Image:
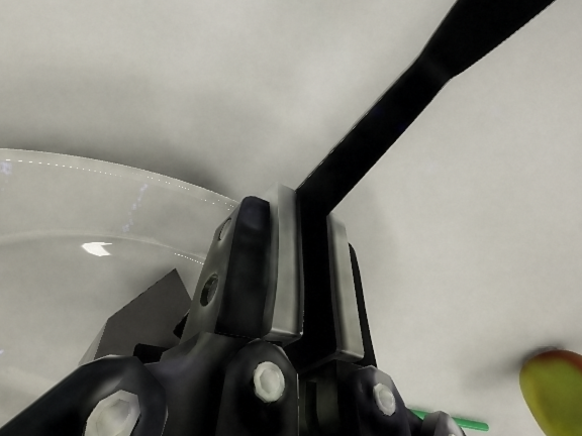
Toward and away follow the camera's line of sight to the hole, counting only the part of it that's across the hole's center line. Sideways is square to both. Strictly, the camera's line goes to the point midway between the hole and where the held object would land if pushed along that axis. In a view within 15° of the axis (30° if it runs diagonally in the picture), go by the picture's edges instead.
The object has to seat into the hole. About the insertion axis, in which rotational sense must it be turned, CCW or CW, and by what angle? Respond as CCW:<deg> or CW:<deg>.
CCW:22
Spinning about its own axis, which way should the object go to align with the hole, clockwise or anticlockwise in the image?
It should go anticlockwise.
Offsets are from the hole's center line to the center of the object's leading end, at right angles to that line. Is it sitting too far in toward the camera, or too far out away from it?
Too far out away from it
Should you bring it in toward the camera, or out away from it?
In toward the camera
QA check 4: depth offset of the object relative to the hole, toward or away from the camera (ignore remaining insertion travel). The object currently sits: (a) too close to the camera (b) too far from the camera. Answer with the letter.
b
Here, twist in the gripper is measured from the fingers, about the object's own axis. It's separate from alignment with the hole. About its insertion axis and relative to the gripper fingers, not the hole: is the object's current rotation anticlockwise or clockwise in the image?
clockwise
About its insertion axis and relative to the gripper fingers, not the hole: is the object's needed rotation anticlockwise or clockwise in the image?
anticlockwise
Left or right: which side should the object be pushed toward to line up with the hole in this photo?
left
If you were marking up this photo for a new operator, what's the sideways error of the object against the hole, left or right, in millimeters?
Right, 2 mm
